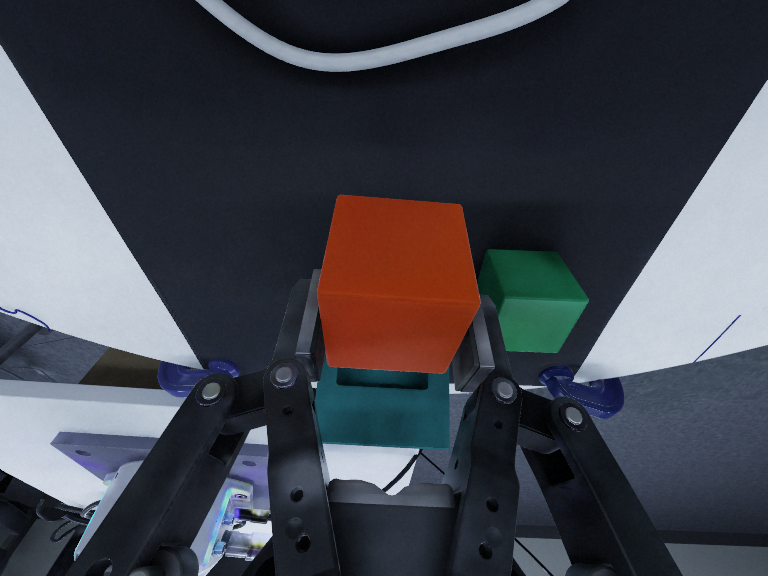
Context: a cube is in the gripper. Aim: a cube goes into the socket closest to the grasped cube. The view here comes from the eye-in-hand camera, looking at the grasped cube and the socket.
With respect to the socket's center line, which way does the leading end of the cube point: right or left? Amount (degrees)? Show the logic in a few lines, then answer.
Leading end at (388,321)
30 mm back along its center line: (394,278)
If it were straight, that would be at (392,303)
The difference has a component of 3.2 px right
At about 2.62 px/mm, that's 3.2 / 2.62 = 1.2 mm
Its rear end leans asin(1.2 / 30) = 2° that way, so its leading end points left
So: 2 deg left

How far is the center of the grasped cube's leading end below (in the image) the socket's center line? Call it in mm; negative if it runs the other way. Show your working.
Leading end at (388,321), socket at (384,341)
Gap along the axis ≈ 38.1 mm
Pushed straight in, it lands at (385,335)
Its miss has a component of 5.4 px up in the image
Scale that way ≈ 1.75 px/mm
Offset = 5.4 / 1.75 = 3.1 mm
So: -3.1

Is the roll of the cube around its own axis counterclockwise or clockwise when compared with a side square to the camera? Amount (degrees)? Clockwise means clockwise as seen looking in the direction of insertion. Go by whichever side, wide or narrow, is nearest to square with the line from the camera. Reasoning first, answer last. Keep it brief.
Across its leading end, its midline runs from (334,317) to (441,324)
Square to the camera, that would run from (335,313) to (441,329)
So it's rolled about 6° counterclockwise
So: 6 deg counterclockwise

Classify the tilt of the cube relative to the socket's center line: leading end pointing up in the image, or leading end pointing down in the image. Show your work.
Leading end at (388,321)
30 mm back along its center line: (394,278)
If it were straight, that would be at (392,303)
The difference has a component of 26.7 px up in the image
At about 2.5 px/mm, that's 26.7 / 2.5 = 10.7 mm
Its rear end leans asin(10.7 / 30) = 21° that way, so its leading end points down in the image
So: down

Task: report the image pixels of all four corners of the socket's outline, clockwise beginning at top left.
(344,295), (429,300), (428,390), (335,385)

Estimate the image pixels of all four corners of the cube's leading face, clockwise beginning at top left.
(341,276), (437,283), (446,375), (326,368)

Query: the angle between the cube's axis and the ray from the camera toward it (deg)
34
